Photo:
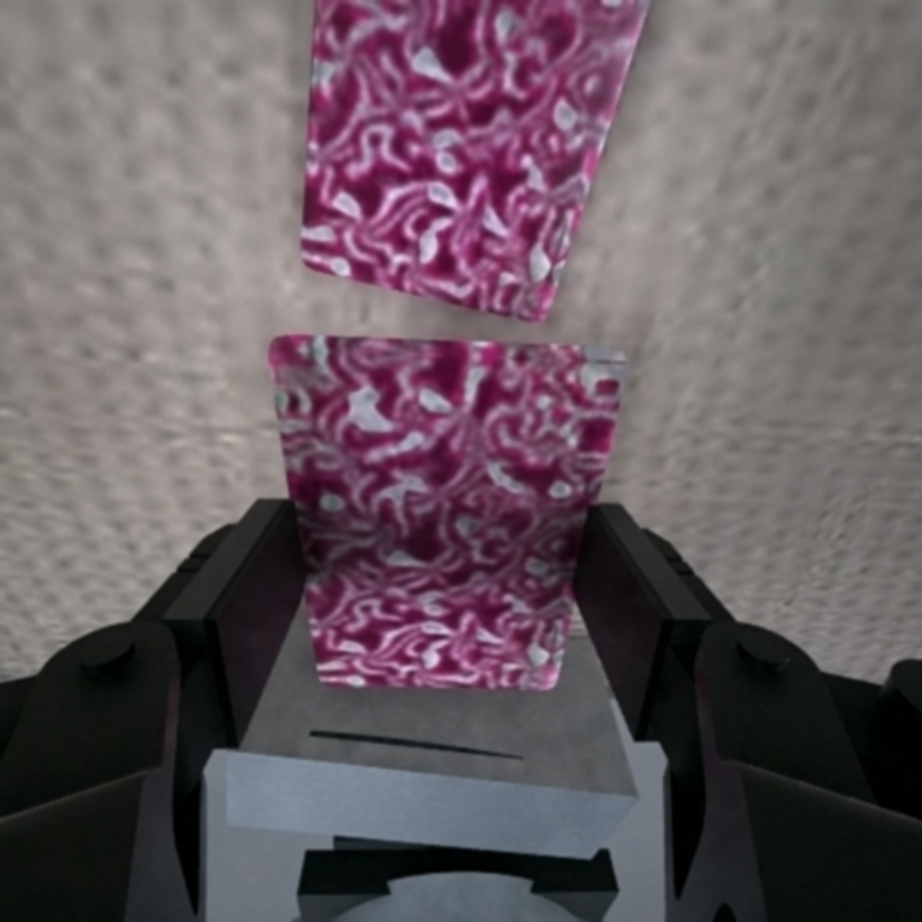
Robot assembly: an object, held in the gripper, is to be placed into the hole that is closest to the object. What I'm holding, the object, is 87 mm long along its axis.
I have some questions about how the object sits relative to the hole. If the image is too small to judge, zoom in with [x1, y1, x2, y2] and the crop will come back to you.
[160, 230, 730, 800]
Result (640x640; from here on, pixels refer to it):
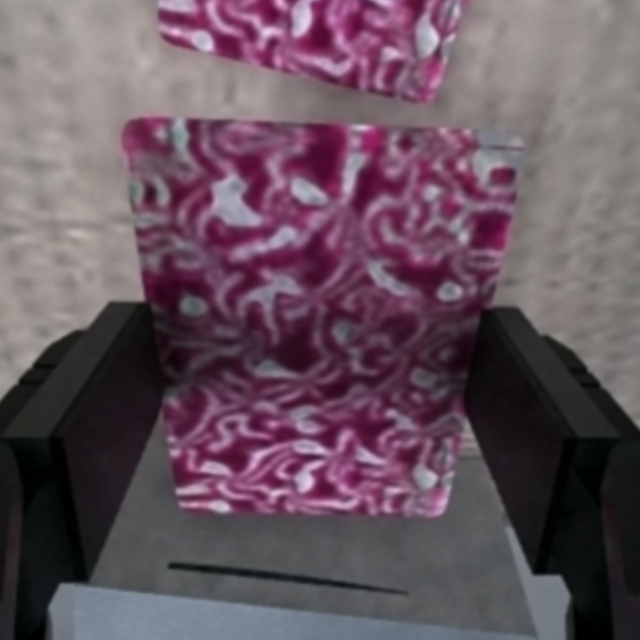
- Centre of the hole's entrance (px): [292, 578]
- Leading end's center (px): [312, 513]
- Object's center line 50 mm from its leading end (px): [319, 334]
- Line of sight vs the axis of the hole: 31 deg
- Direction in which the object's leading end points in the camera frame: [-0.05, 0.87, 0.50]
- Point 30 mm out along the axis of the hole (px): [318, 500]
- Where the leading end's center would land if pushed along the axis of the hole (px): [291, 576]
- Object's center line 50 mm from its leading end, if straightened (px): [371, 340]
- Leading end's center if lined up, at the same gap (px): [313, 515]

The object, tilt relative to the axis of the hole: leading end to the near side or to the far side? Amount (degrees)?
Far side, 3 deg

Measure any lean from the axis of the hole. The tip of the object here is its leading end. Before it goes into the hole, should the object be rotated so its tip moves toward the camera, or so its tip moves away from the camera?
It should be rotated so its tip moves toward the camera.

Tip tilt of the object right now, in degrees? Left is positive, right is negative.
-10°

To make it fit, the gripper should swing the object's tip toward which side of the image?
Left
